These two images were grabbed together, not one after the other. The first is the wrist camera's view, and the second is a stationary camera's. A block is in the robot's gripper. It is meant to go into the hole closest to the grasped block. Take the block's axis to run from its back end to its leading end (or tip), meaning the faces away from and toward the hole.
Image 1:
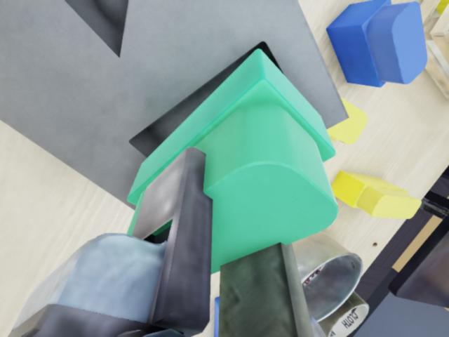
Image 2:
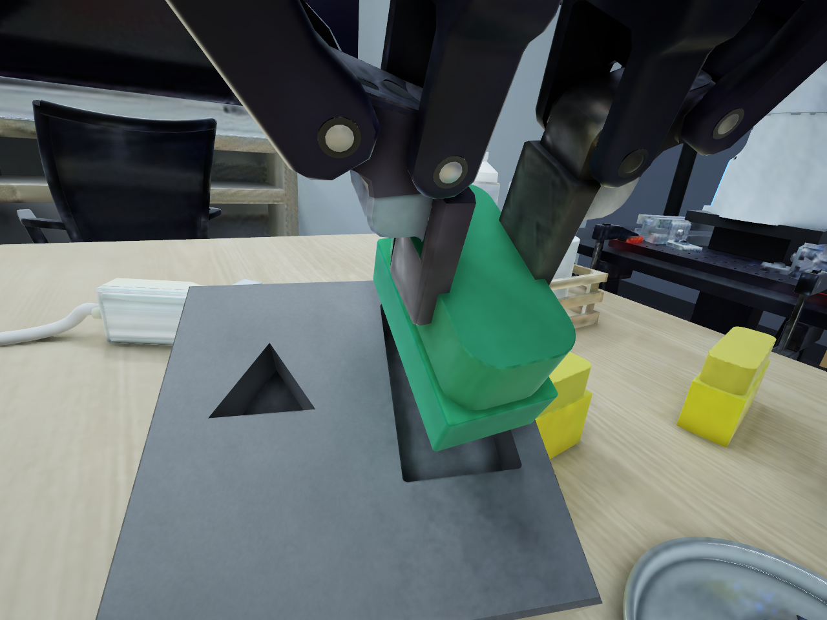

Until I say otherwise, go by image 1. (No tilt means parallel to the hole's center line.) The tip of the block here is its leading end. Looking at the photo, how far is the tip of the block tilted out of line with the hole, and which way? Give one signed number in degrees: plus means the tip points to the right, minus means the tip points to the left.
2.4°
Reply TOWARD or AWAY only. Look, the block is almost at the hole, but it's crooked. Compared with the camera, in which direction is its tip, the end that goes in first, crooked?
TOWARD
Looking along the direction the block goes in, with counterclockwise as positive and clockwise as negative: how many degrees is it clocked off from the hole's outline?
10.4°
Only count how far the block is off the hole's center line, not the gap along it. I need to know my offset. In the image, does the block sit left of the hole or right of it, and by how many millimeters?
Right of it, 2.8 mm
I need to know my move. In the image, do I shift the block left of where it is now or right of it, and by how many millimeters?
Left of it, 2.8 mm
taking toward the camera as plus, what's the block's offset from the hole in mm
+2.4 mm
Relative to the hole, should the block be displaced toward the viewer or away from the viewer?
Away from the viewer
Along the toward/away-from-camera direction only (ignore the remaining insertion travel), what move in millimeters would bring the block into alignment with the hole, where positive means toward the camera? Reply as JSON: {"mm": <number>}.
{"mm": -2.4}
